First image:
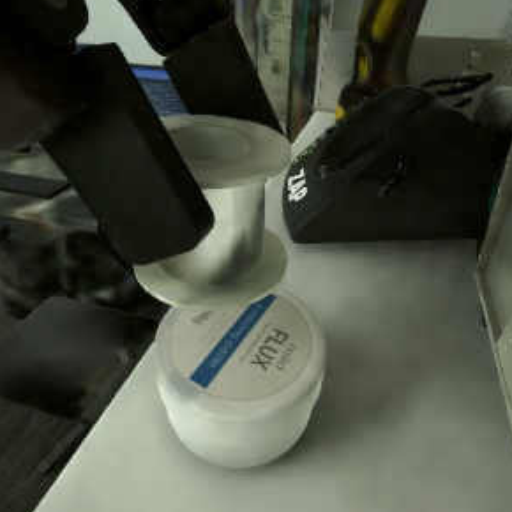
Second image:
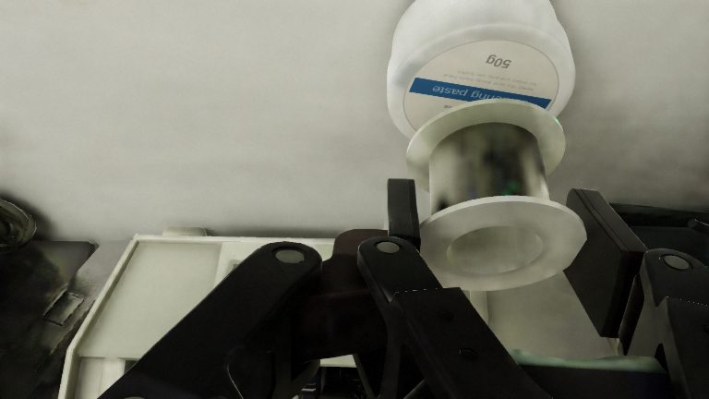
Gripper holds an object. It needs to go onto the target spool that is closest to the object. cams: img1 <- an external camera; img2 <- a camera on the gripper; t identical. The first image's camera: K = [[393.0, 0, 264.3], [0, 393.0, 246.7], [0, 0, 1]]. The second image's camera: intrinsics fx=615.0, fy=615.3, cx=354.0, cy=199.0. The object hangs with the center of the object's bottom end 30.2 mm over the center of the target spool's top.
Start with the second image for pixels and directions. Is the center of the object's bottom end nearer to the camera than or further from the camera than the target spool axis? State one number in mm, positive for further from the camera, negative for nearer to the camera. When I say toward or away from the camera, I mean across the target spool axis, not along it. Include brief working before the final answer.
The second image: leading end at (483, 153), target spool at (479, 98)
The first image: leading end at (211, 256), target spool at (240, 333)
Let g be the gap along the axis, d the offset away from the second image's camera, and s the offset to the right in the second image
s ≈ -0.6 mm
In the second image it looks 15.4 mm out along the axis: 0.69 g + 0.72 d = 15.4
In the first image it looks -7.8 mm across the axis (right is positive): 0.99 d + 0.13 s = -7.8
Solving: g = 30.5 mm, d = -7.8 mm
Answer: -7.8

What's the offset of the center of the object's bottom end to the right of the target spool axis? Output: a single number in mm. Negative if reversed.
-0.6
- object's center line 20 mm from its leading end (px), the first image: (208, 192)
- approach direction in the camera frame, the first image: [-0.02, 0.83, 0.55]
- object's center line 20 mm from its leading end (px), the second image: (489, 211)
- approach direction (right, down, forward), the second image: [0.04, -0.80, 0.60]
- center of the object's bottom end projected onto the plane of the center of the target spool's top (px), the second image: (475, 80)
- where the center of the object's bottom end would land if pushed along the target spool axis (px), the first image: (216, 333)
